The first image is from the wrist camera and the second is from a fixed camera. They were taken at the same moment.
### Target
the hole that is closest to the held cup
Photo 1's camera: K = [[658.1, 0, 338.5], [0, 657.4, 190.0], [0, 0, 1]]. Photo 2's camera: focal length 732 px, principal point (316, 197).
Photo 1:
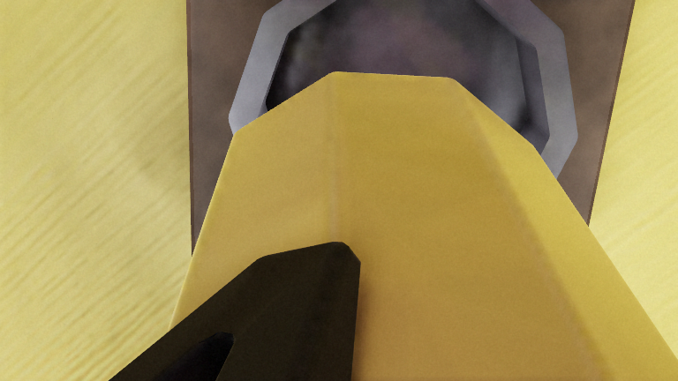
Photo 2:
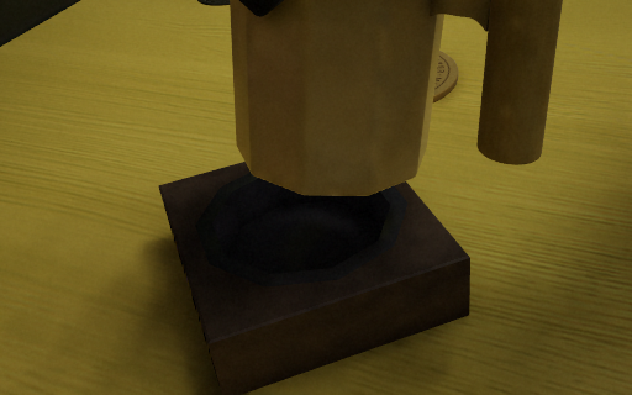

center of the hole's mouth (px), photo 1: (404, 128)
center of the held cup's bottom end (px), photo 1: (375, 226)
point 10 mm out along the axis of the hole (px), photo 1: (407, 137)
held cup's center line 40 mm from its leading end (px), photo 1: (389, 340)
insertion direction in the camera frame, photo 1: [0.00, -0.34, 0.94]
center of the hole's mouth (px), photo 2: (300, 214)
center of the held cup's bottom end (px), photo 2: (331, 150)
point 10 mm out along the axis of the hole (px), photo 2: (298, 196)
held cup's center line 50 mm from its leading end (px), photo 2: (336, 38)
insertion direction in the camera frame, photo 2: [0.11, 0.81, 0.58]
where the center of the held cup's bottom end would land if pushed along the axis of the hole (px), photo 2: (339, 214)
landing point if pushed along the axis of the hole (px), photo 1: (369, 179)

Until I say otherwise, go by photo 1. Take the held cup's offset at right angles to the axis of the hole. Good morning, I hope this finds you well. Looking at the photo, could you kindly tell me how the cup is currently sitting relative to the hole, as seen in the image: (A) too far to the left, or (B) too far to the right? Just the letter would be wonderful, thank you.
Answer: A

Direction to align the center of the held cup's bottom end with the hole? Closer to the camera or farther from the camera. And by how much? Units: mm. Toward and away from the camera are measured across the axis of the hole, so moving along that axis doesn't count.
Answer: closer, 12.5 mm

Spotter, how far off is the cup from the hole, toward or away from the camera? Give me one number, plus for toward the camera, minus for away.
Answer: -12.5 mm

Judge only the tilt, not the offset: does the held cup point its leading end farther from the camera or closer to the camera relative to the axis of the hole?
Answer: closer

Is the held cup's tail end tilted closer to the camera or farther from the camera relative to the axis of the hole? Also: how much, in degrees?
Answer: farther, 9°
